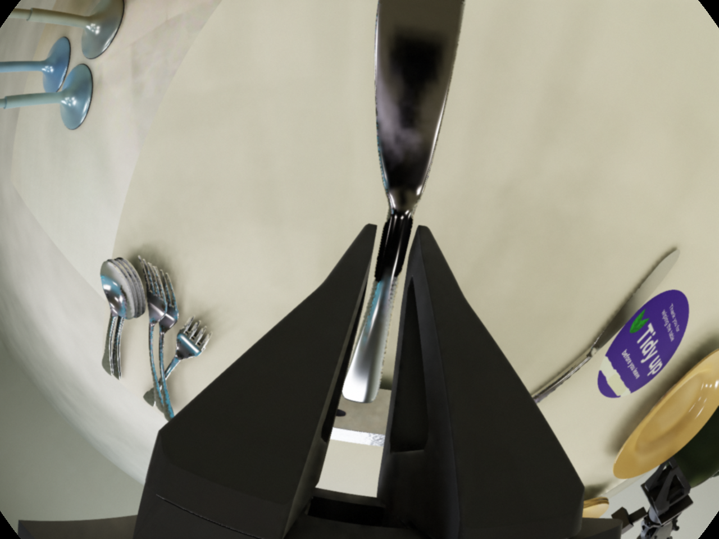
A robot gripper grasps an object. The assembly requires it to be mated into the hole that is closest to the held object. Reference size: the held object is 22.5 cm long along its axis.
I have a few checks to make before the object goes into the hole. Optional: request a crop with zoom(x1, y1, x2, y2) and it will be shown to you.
zoom(290, 330, 410, 450)
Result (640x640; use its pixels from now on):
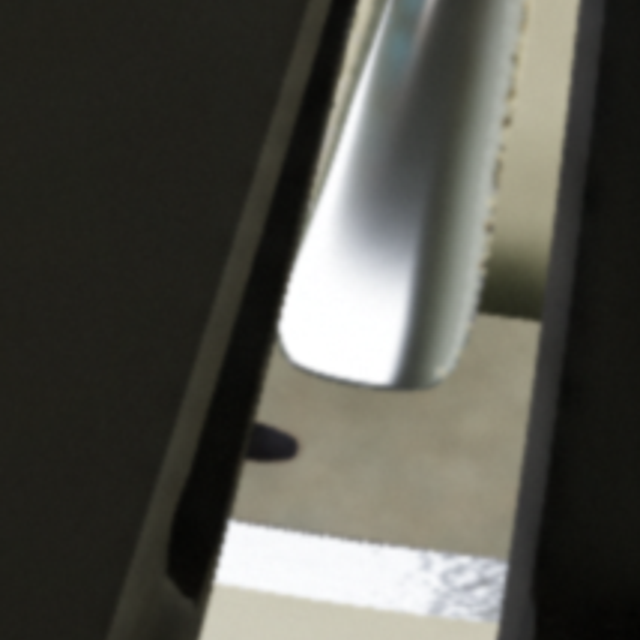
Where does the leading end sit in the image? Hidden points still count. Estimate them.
(358, 380)
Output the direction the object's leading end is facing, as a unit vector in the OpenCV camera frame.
[-0.11, 0.78, 0.62]
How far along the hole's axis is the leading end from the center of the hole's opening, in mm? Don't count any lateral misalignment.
32.1 mm
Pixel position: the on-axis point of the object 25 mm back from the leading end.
(388, 260)
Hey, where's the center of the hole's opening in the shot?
(217, 434)
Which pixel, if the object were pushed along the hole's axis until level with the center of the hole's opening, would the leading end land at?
(330, 491)
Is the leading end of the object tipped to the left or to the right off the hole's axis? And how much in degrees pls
0°
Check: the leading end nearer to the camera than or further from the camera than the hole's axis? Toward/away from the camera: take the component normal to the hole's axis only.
Nearer
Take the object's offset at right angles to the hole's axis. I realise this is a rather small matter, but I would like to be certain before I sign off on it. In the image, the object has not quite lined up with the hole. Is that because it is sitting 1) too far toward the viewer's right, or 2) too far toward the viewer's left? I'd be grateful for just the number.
1
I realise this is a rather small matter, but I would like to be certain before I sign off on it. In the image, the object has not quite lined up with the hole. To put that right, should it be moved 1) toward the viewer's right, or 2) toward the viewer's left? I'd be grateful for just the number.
2
